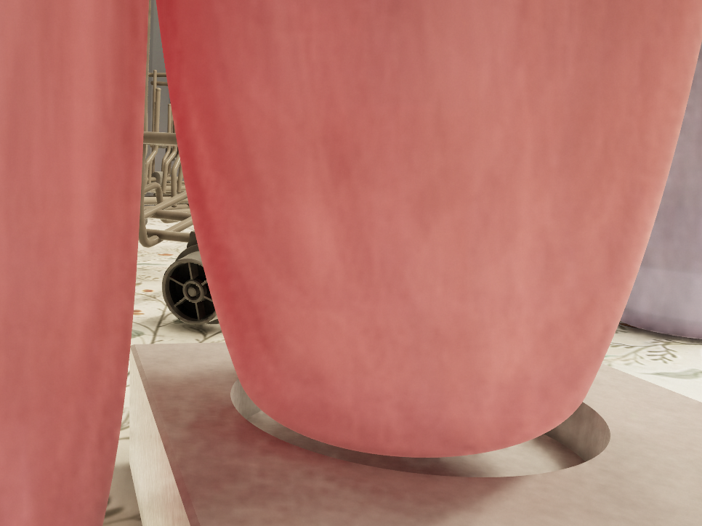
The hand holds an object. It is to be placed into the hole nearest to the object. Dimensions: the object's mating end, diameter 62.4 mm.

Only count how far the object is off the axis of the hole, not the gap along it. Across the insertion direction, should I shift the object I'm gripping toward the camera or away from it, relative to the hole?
I should shift it away from the camera.
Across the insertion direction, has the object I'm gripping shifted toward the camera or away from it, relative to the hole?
It has shifted toward the camera.
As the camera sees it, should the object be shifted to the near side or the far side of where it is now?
the far side
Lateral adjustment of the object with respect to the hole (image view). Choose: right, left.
Right
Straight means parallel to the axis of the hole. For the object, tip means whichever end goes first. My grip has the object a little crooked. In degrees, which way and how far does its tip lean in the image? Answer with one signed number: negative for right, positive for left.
-3°
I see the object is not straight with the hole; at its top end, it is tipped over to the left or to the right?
It is tipped to the left.
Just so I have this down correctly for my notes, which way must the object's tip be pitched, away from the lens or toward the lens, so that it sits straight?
Toward
